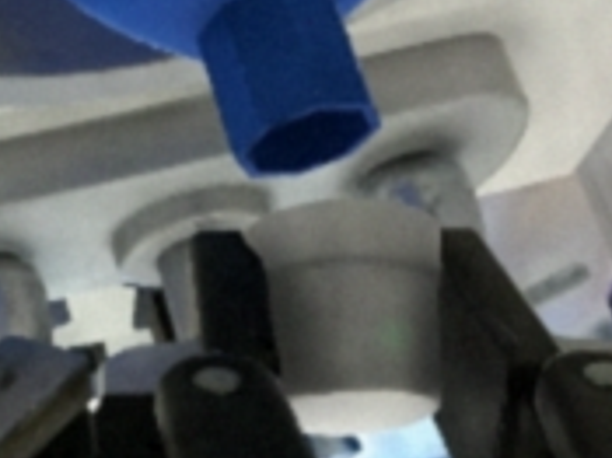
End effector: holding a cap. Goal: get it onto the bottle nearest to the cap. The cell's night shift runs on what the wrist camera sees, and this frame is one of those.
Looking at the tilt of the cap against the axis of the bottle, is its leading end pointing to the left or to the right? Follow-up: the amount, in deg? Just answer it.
right, 14 degrees
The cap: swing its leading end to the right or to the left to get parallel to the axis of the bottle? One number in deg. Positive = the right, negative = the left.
-14
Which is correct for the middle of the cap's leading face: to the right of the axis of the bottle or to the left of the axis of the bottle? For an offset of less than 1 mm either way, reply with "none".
none
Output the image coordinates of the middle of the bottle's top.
(308, 142)
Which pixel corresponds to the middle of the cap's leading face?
(337, 238)
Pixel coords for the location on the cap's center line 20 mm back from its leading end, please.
(349, 391)
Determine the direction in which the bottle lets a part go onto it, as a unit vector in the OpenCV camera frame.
[-0.24, -0.89, 0.39]
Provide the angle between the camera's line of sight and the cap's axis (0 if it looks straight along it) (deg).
67 degrees
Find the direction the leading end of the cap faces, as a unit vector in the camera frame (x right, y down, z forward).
[0.00, -0.92, 0.39]
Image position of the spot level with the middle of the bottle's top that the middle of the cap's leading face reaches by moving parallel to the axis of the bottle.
(303, 142)
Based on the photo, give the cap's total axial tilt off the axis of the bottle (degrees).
14 degrees
